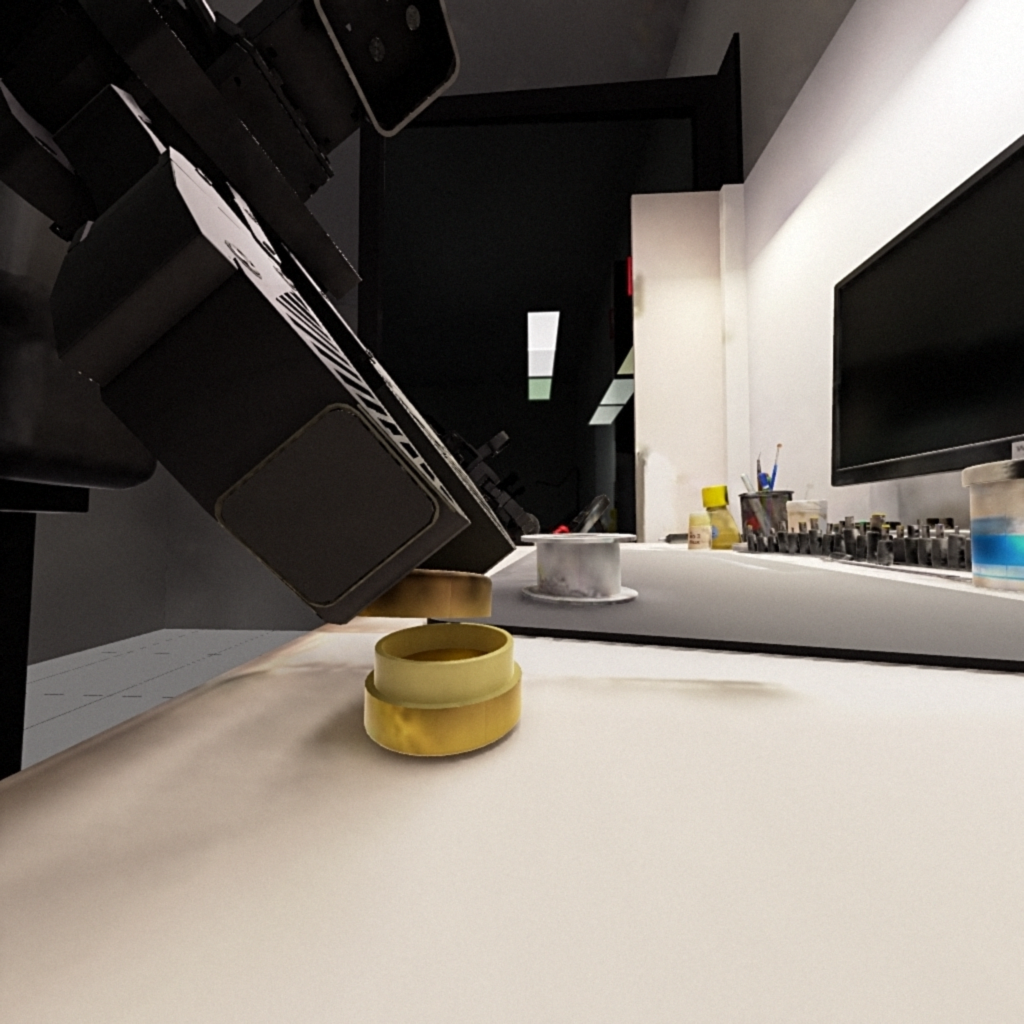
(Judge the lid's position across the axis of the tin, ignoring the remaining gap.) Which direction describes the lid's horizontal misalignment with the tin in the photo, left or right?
Left
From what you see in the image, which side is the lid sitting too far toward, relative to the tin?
The left
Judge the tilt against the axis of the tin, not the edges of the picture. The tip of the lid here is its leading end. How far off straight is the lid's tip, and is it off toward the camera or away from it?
10°, toward the camera
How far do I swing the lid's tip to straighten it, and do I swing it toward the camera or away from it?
10°, away from the camera
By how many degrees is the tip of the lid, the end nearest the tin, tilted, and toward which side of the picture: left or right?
4° to the left
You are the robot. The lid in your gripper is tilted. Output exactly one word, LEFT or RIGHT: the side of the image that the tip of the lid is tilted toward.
LEFT
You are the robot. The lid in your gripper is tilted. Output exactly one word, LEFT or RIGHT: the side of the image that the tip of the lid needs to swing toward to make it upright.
RIGHT
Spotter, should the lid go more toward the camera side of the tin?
Yes
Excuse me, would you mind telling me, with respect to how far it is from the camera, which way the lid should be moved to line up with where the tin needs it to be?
Nearer the camera
